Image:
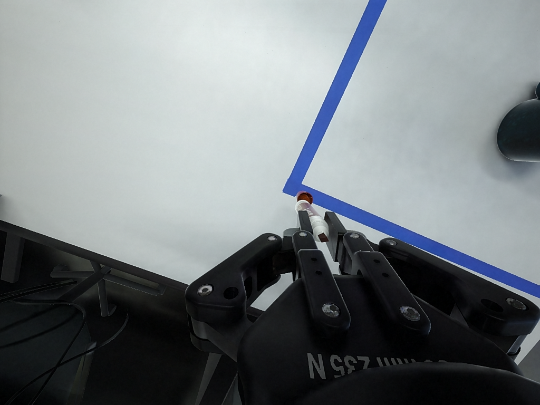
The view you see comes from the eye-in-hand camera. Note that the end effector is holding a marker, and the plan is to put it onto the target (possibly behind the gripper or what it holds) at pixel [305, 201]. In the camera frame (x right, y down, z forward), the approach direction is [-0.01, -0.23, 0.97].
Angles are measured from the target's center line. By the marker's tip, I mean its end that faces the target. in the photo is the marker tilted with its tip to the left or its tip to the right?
right
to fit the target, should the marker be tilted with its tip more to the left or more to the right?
left
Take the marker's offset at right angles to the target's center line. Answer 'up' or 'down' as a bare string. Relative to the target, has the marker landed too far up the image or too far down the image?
down
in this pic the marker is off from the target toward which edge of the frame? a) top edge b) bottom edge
b
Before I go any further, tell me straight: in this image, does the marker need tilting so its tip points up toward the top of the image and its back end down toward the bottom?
Yes
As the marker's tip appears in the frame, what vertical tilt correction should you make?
Tip tilted up
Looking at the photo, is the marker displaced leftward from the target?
Yes
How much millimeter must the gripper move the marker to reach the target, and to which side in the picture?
4.0 mm to the right
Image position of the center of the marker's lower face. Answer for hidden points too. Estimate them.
[302, 207]
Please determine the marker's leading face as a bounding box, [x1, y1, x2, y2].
[295, 199, 310, 214]
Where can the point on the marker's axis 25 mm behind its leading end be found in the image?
[305, 211]
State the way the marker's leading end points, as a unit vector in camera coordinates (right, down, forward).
[0.03, -0.16, 0.99]
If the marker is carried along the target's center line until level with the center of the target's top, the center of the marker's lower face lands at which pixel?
[302, 206]
